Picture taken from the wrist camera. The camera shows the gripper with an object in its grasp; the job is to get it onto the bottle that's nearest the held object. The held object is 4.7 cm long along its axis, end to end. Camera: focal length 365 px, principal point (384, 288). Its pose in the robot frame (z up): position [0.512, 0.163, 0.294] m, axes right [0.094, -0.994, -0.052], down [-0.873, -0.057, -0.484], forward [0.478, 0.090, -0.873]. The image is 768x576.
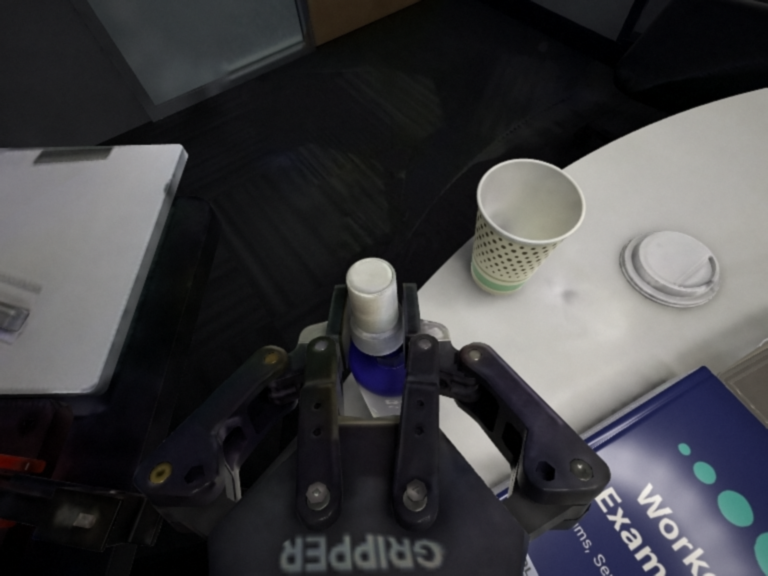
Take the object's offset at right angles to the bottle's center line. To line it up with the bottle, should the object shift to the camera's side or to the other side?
the camera's side
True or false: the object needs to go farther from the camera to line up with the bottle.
False
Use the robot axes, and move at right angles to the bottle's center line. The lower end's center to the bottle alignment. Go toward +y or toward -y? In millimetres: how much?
-y, 5.4 mm
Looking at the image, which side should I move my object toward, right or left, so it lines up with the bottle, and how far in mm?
Right, 5.0 mm
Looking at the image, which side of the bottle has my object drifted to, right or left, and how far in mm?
Left, 5.0 mm
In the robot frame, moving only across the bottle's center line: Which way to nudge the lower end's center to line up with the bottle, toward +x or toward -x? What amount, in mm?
-x, 1.3 mm
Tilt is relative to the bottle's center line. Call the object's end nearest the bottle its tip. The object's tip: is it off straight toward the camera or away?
Toward, by 8°.
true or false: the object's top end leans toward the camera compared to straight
false
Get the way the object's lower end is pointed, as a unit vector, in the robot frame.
[-0.14, -0.02, -0.99]
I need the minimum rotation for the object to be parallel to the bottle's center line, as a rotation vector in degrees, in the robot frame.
[1, -8, 0]
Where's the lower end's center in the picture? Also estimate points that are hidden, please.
(378, 331)
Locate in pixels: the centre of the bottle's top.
(389, 340)
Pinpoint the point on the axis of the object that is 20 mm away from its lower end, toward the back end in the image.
(375, 310)
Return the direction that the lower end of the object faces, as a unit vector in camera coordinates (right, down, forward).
[0.06, 0.60, 0.80]
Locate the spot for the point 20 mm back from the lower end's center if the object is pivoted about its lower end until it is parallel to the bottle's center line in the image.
(375, 315)
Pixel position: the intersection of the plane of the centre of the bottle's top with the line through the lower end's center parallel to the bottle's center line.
(379, 337)
